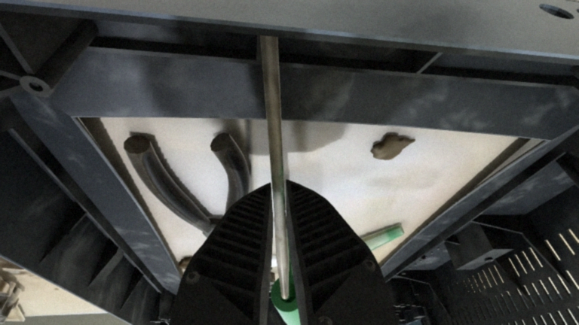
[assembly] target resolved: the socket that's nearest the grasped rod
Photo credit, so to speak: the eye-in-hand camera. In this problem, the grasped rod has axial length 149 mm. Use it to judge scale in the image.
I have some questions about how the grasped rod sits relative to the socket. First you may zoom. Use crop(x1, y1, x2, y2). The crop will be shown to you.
crop(240, 225, 340, 325)
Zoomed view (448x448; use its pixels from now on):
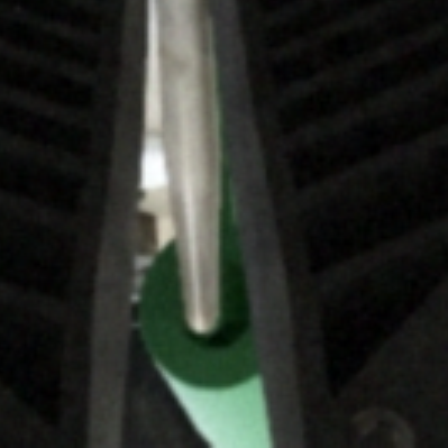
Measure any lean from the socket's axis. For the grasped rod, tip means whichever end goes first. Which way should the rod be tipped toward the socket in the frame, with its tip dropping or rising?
rising
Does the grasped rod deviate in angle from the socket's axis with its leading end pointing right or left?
Left
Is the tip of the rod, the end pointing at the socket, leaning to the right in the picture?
No
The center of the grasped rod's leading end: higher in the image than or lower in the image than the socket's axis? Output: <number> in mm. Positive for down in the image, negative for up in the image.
4
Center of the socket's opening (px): (215, 302)
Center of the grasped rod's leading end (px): (202, 317)
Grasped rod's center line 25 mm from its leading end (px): (195, 212)
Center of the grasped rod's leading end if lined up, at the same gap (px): (209, 286)
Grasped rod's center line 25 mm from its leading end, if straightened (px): (180, 266)
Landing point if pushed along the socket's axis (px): (208, 332)
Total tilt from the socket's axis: 15.1°
